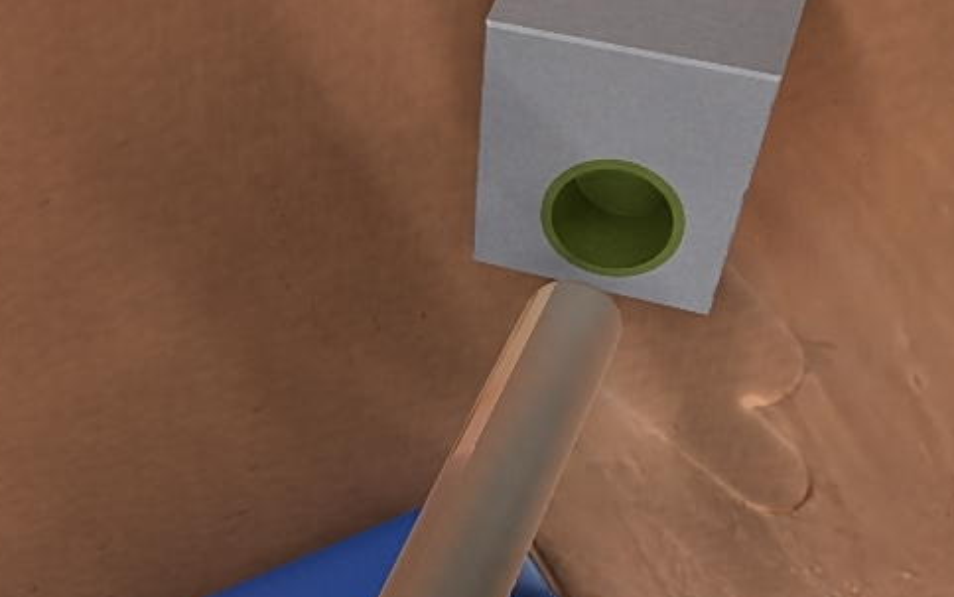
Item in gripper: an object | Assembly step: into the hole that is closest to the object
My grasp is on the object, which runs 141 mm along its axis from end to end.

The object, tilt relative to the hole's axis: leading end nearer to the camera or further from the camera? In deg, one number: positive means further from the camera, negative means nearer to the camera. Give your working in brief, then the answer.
If it were straight, the object would be seen about 47° from end-on
It's seen about 42° from end-on
Its back end leans 47 - 42 = 5° nearer to the camera, so its leading end points further from the camera
Answer: 5
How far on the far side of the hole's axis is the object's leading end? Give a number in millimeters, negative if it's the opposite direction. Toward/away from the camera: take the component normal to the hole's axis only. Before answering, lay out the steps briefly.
Leading end at [575, 315], hole at [611, 221]
Gap along the axis ≈ 23.4 mm
Pushed straight in, it lands at [608, 227]
Its miss has a component of 7.2 px further from the camera
Scale that way ≈ 4.1 px/mm
Offset = 7.2 / 4.1 = 1.8 mm
Answer: 1.8
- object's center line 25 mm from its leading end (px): [532, 407]
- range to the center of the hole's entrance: 24.4 cm
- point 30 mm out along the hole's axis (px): [568, 335]
